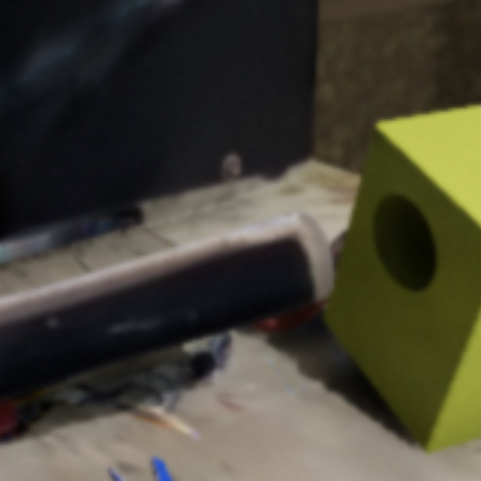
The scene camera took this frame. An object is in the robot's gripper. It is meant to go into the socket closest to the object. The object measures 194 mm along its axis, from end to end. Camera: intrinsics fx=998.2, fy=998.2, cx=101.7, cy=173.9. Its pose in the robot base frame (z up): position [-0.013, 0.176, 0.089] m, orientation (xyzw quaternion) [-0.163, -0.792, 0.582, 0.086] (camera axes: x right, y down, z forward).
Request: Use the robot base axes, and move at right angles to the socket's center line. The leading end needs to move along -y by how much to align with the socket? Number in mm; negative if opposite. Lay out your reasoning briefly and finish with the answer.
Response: Move down in the image ≈ 1.5 mm, along [0.00, 0.45, -0.89]
Move farther from the camera ≈ -3.3 mm, along [0.00, -0.89, -0.45]
y: 1.5 × 0.45 + -3.3 × -0.89 = 3.6 mm
Final answer: -3.6
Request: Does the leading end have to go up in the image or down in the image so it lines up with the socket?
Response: Down
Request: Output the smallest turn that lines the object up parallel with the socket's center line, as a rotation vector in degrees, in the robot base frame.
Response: [0, -5, 0]
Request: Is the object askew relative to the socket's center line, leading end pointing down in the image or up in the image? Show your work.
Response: Leading end at (312, 255)
50 mm back along its center line: (76, 325)
If it were straight, that would be at (74, 306)
The difference has a component of 19.4 px down in the image
At about 5.54 px/mm, that's 19.4 / 5.54 = 3.5 mm
Its tail end leans asin(3.5 / 50) = 4° that way, so its leading end points up in the image
Final answer: Up
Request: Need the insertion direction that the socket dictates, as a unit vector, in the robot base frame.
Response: [-1.00, 0.00, 0.00]
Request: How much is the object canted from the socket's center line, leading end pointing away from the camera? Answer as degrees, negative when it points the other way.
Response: -2
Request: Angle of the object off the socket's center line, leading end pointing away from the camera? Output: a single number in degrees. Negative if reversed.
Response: -2
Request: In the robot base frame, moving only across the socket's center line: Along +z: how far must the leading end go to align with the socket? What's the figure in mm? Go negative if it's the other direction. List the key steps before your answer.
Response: Move down in the image ≈ 1.5 mm, along [0.00, 0.45, -0.89]
Move farther from the camera ≈ -3.3 mm, along [0.00, -0.89, -0.45]
z: 1.5 × -0.89 + -3.3 × -0.45 = 0.1 mm
Final answer: 0.1
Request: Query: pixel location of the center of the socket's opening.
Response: (403, 243)
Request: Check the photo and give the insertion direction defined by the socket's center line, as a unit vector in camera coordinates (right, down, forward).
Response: [0.93, -0.16, 0.33]
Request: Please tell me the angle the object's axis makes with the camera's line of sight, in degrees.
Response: 63 degrees
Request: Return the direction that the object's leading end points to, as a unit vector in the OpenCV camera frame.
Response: [0.93, -0.23, 0.30]
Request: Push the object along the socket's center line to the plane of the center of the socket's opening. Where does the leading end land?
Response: (392, 238)
